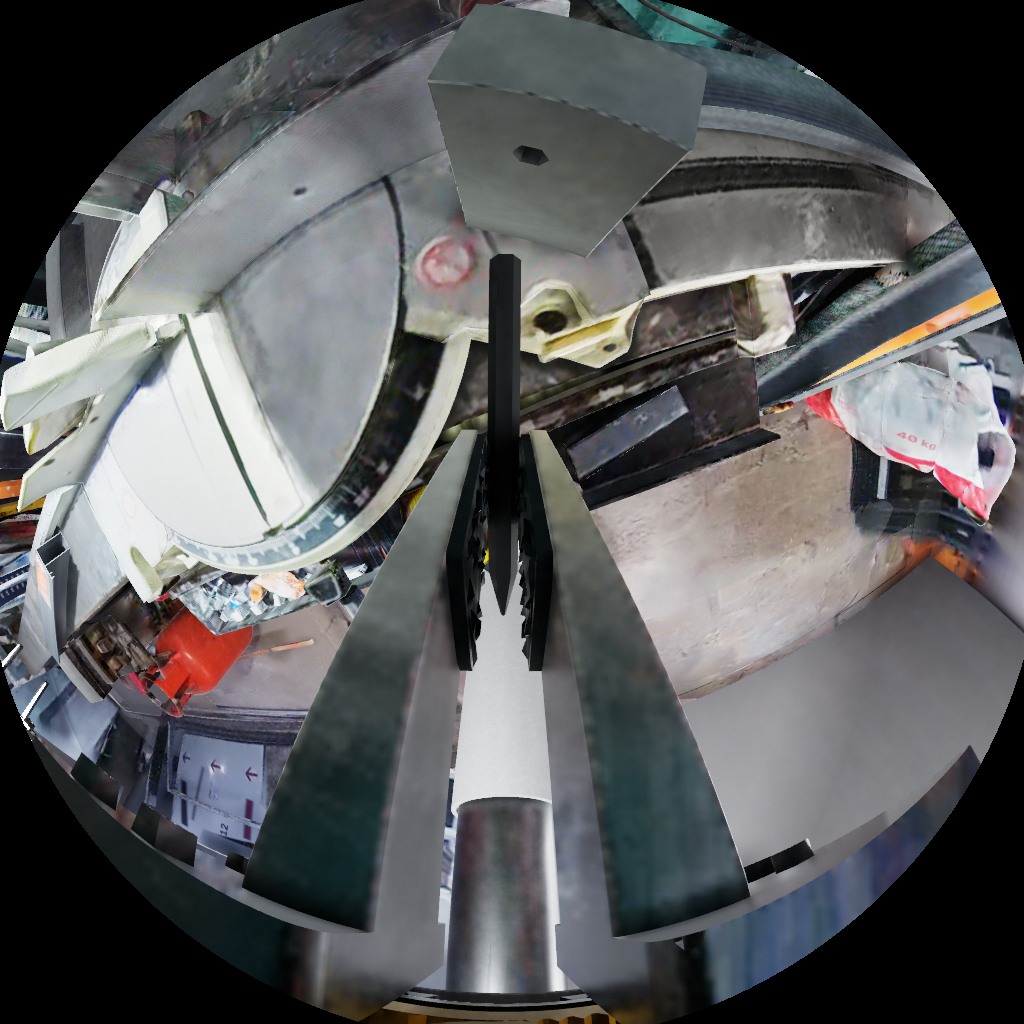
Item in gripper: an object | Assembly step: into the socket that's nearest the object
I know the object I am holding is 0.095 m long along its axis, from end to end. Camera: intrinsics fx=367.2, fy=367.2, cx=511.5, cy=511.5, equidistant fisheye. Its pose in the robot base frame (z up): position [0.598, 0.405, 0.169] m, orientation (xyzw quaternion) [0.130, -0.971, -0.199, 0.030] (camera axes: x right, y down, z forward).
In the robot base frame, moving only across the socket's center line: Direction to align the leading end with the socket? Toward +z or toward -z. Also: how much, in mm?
2.2 mm +z

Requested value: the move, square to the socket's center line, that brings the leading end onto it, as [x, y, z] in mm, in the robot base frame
[2.1, 0.0, 2.2]

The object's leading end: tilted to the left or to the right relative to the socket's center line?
left

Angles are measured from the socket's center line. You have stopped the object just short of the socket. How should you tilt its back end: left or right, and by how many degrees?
Left, 14°

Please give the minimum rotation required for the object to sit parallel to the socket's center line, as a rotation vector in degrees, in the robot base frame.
[-8, 0, -15]

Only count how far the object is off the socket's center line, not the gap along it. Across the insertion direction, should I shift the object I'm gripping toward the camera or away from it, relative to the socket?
I should shift it toward the camera.

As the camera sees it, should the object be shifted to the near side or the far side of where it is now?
the near side

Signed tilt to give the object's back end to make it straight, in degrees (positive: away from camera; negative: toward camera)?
+9°
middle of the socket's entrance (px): (530,155)
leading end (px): (505,258)
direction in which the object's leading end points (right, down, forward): [0.01, -0.96, -0.27]

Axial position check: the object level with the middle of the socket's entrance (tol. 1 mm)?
no
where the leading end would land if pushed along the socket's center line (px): (537,161)
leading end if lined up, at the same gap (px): (496,254)
